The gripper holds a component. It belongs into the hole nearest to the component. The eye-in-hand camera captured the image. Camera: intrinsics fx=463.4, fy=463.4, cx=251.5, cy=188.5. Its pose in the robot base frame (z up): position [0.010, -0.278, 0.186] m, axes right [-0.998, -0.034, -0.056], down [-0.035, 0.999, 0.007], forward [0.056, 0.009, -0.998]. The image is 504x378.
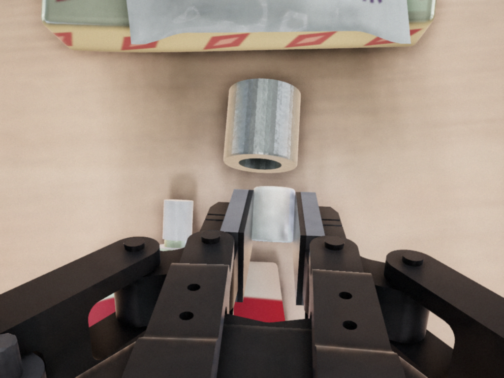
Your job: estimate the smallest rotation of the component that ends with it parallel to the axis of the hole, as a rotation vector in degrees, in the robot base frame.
[6, 0, -1]

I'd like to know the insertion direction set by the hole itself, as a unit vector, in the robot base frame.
[-0.02, -0.98, -0.21]

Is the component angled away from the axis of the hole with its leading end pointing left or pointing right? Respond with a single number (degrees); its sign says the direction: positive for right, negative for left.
-1

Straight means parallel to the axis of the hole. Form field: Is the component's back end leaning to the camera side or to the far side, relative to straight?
The back end leans 6° to the far side.

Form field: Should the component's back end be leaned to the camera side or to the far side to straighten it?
The back end should be leaned 6° to the camera side.

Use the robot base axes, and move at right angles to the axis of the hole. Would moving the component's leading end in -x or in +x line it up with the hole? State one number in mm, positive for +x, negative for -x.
5.7

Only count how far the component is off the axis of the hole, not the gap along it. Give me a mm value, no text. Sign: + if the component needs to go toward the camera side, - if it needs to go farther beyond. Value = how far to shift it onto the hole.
-3.0

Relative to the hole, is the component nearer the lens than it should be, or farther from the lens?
Nearer
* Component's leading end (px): (274, 188)
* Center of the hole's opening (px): (260, 164)
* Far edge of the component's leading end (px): (274, 190)
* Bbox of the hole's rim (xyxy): [238, 158, 281, 169]
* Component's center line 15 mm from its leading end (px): (272, 231)
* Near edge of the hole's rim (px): (260, 158)
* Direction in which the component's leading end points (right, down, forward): [0.05, -0.99, 0.09]
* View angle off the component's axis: 84°
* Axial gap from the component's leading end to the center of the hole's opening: 9.1 mm
